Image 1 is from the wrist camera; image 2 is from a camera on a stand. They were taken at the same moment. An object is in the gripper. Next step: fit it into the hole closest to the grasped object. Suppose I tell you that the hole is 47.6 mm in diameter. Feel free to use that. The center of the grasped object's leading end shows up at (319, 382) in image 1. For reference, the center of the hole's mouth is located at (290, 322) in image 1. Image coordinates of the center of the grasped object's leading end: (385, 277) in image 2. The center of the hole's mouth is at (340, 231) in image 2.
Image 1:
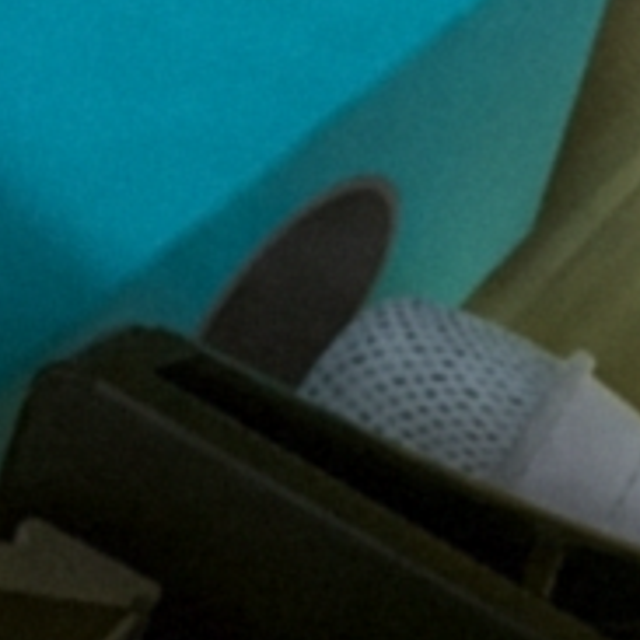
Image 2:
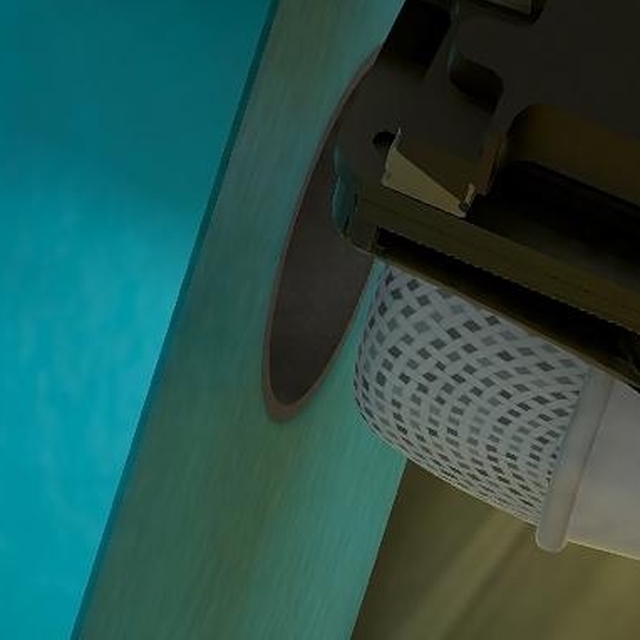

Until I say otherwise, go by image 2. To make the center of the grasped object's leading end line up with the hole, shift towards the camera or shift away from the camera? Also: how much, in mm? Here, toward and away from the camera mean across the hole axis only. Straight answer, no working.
4 mm away
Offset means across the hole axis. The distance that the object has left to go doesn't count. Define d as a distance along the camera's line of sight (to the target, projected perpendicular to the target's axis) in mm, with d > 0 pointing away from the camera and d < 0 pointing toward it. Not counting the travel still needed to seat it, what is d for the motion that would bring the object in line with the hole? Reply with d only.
4
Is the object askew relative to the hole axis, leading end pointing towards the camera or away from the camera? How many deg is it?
5° towards
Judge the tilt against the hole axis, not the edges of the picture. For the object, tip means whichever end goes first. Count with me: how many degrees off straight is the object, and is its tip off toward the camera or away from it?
5 degrees, toward the camera.
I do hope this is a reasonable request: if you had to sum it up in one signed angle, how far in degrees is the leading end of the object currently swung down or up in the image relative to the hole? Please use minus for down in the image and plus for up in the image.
+3°
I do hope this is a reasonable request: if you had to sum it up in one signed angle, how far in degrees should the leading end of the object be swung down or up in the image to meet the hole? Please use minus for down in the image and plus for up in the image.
-3°
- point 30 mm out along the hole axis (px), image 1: (452, 436)
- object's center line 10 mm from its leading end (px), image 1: (376, 417)
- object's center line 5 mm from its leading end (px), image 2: (422, 290)
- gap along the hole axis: 8 mm
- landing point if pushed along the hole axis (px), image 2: (324, 258)
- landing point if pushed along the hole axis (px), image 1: (274, 350)
